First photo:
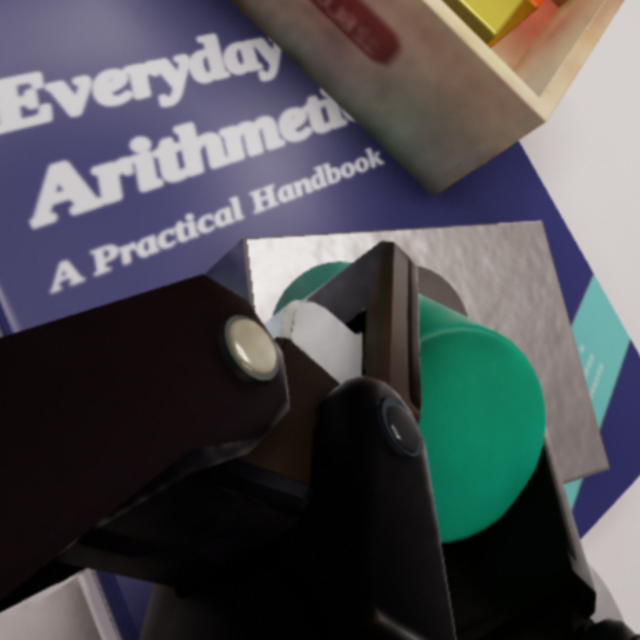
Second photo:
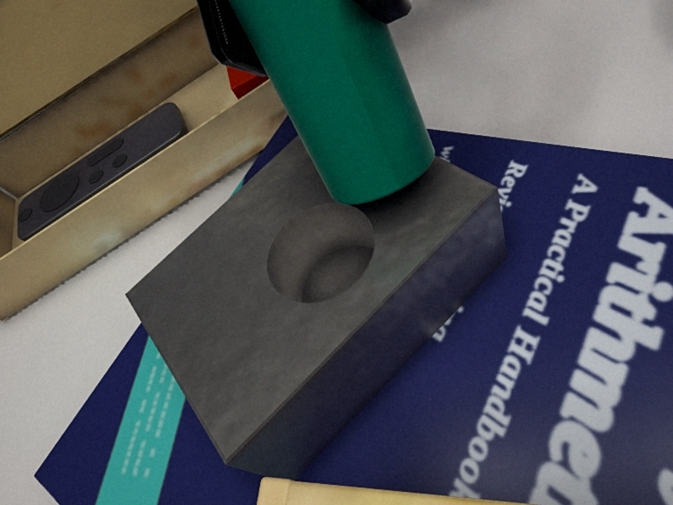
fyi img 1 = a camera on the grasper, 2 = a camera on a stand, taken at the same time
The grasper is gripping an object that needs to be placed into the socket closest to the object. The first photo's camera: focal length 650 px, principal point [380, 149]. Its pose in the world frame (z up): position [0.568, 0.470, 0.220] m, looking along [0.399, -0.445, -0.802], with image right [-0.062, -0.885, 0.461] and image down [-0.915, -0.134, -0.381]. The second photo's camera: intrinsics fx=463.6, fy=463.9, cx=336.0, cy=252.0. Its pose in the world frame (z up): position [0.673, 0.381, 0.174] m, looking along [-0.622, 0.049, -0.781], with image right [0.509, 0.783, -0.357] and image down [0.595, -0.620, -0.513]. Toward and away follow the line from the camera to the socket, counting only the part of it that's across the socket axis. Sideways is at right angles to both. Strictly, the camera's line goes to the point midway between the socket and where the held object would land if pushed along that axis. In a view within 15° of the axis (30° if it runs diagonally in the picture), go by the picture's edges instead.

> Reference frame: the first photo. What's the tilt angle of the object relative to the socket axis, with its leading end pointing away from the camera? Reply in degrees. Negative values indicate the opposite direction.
+14
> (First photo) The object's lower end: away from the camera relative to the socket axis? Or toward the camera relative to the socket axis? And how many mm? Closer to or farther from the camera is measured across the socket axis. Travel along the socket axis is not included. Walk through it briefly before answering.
The first photo: leading end at [335, 327], socket at [417, 328]
The second photo: leading end at [382, 173], socket at [319, 249]
Let g be the gap along the axis, d the offset away from the first photo's camera, and s the offset downward in the first photo
s ≈ -6.4 mm
In the first photo it looks -17.6 mm out along the axis: 0.53 g + 0.85 d + 0.03 s = -17.6
In the second photo it looks 6.2 mm out along the axis: 0.65 g - 0.25 d + 0.72 s = 6.2
Solving: g = 7.1 mm, d = -24.9 mm
So: Toward, 24.9 mm
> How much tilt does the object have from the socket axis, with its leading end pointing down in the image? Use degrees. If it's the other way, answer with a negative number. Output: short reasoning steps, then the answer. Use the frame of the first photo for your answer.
Leading end at [335, 327]
50 mm back along its center line: [424, 408]
If it were straight, that would be at [460, 278]
The difference has a component of 110.6 px down in the image
At about 6.68 px/mm, that's 110.6 / 6.68 = 16.6 mm
Its tail end leans asin(16.6 / 50) = 19° that way, so its leading end points up in the image
So: -19
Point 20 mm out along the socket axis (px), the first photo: [462, 314]
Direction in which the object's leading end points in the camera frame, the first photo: [-0.34, 0.01, 0.94]
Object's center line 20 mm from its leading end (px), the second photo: [351, 105]
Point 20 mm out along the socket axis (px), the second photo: [287, 206]
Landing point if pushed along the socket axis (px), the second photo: [389, 190]
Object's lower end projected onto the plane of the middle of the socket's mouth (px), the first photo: [323, 332]
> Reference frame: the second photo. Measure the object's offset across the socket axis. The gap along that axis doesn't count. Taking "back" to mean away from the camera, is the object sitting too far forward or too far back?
too far back
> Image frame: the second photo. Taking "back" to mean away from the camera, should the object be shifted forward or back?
forward
